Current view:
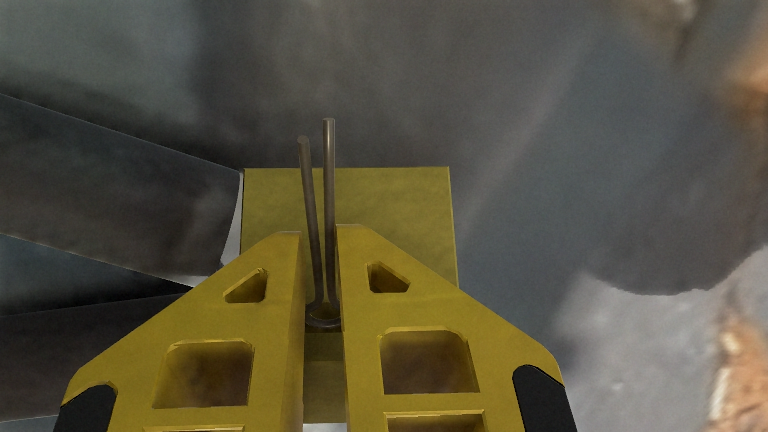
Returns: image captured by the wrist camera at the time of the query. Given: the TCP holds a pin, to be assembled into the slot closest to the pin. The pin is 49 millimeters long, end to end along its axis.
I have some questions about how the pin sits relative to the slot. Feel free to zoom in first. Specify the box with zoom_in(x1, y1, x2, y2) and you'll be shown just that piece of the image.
zoom_in(210, 170, 440, 400)
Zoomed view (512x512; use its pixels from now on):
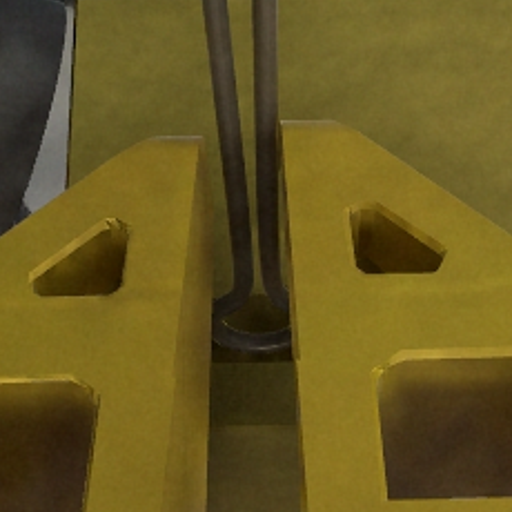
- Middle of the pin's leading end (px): (262, 348)
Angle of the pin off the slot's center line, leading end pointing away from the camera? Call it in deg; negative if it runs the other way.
-8
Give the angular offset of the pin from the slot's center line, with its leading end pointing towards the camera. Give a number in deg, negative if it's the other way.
8
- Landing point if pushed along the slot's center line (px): (262, 362)
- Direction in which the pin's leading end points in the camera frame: [-0.02, 0.60, 0.80]
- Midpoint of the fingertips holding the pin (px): (251, 171)
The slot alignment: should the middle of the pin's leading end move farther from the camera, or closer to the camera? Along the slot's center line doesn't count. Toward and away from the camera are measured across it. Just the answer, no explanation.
Farther
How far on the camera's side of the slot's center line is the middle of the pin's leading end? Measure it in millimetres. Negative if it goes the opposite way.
3
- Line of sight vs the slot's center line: 23°
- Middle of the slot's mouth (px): (280, 326)
